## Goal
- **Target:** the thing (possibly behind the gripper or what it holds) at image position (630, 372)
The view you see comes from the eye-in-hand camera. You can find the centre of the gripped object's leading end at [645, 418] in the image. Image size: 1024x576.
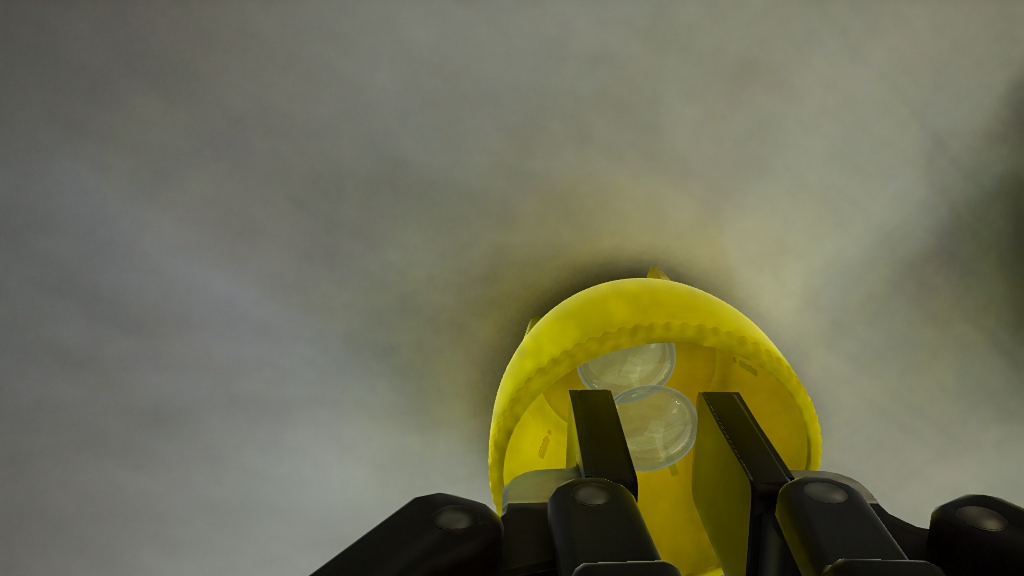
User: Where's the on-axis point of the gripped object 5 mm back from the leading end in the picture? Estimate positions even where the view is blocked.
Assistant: [648, 438]
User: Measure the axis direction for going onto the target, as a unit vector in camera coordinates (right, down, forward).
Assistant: [-0.04, -0.48, 0.88]
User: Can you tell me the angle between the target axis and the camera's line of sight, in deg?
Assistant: 35°
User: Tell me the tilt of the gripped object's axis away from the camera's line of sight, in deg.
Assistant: 47°
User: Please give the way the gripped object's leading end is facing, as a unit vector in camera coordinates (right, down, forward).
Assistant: [-0.02, -0.62, 0.79]
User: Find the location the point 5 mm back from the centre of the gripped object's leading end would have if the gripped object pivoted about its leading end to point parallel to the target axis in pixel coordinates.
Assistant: [649, 435]
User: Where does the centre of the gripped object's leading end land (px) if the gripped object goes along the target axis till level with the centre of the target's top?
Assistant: [635, 382]
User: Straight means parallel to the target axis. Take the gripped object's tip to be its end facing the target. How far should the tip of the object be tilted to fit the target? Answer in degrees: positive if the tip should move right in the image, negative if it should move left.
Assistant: -4°
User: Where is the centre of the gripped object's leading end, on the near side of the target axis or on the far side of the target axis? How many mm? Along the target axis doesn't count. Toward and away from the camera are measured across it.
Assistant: Far side, 3 mm
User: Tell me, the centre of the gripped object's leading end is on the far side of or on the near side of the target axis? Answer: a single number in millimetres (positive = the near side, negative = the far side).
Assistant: -3
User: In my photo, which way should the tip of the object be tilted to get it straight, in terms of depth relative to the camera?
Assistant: Away from the camera
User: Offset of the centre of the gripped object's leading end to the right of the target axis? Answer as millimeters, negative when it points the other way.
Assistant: 0
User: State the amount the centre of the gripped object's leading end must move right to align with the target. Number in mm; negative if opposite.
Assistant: 0
